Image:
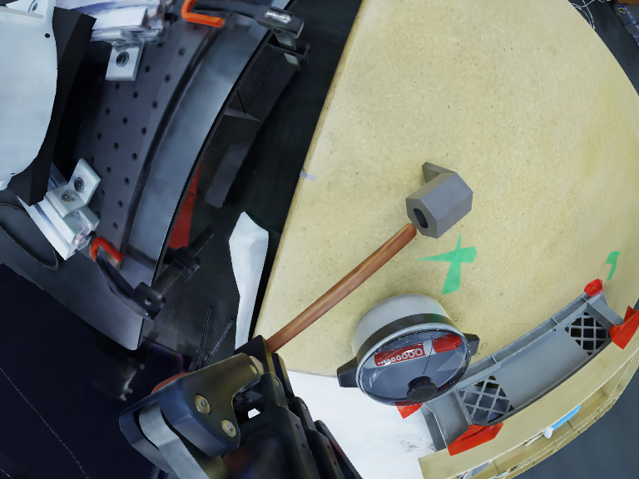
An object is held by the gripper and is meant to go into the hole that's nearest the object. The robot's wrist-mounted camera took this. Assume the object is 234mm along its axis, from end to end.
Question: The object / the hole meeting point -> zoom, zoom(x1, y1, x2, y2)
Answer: zoom(350, 170, 450, 270)
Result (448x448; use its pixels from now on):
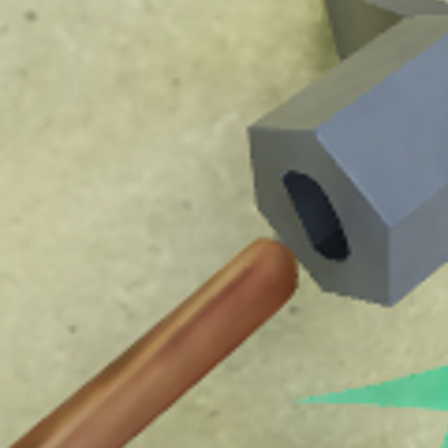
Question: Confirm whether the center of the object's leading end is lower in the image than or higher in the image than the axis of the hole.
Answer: lower
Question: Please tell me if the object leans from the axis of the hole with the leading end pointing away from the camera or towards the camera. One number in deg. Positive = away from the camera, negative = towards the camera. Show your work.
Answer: If it were straight, the object would be seen about 64° from end-on
It's seen about 57° from end-on
Its tail end leans 64 - 57 = 7° towards the camera, so its leading end points away from the camera
So: +7
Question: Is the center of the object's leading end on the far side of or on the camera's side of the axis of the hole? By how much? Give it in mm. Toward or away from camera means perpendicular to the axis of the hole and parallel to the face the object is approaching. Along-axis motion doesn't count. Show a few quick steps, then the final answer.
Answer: Leading end at (290, 253), hole at (318, 217)
Gap along the axis ≈ 6.1 mm
Pushed straight in, it lands at (317, 233)
Its miss has a component of 10.7 px away from the camera
Scale that way ≈ 2.79 px/mm
Offset = 10.7 / 2.79 = 3.8 mm
So: far side, 3.8 mm
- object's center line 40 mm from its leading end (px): (122, 403)
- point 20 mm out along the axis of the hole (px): (227, 283)
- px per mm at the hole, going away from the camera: 2.8
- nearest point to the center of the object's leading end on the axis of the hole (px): (291, 236)
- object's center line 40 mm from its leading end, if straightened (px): (100, 392)
